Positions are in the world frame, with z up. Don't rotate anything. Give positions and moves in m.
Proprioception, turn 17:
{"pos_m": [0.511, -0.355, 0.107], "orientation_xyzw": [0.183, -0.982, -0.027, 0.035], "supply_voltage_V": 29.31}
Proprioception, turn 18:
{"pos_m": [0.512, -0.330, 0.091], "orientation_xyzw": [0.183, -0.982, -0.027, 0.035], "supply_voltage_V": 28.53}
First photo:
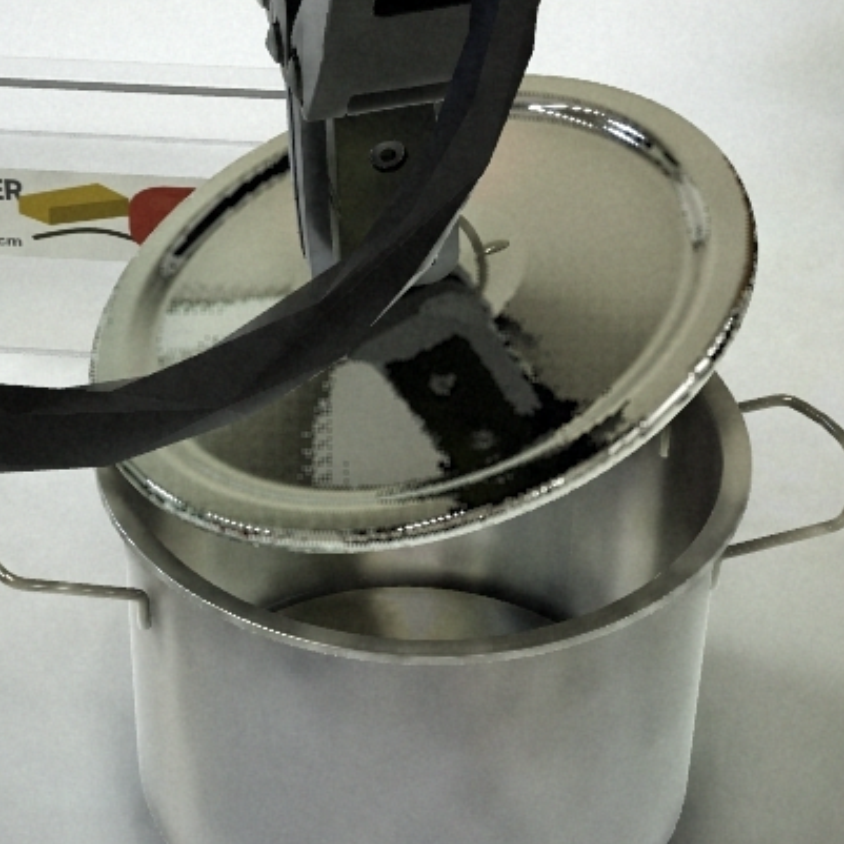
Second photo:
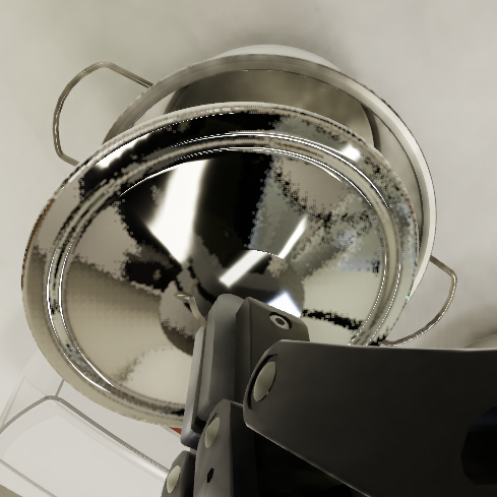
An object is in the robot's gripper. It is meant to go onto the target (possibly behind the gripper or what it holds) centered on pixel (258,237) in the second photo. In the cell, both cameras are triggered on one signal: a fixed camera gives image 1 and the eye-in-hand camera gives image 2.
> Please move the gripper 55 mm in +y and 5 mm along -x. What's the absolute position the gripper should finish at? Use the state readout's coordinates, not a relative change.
[0.507, -0.275, 0.091]
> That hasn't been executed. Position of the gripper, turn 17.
[0.511, -0.355, 0.107]
